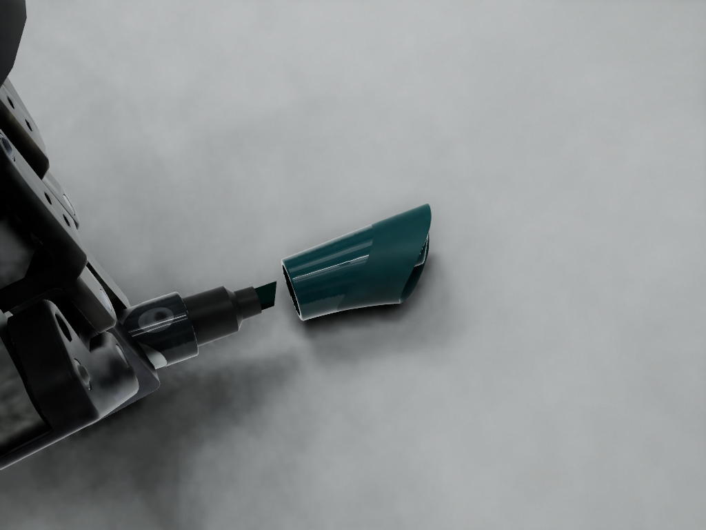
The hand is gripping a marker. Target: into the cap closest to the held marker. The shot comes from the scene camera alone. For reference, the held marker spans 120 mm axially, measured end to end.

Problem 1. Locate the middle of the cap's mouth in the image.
[291, 290]
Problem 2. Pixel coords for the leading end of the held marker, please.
[278, 289]
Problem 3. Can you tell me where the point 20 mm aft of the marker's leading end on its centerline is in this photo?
[202, 315]
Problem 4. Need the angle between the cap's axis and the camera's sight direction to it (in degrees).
85
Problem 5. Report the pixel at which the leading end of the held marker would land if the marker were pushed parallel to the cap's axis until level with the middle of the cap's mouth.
[291, 285]
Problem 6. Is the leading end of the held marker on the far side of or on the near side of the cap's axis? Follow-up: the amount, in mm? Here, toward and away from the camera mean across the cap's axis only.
Unclear from this view: somewhere between 13.0 mm to the near side and 1.0 mm to the far side. I'd look again from closer, or from another side.
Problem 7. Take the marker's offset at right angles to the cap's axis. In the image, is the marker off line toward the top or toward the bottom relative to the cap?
Toward the top
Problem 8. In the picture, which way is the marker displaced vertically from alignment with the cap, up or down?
Up
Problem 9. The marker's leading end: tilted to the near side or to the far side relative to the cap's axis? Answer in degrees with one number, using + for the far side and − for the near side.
6
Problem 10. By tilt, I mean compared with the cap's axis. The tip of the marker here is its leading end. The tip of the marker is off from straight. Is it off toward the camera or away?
away
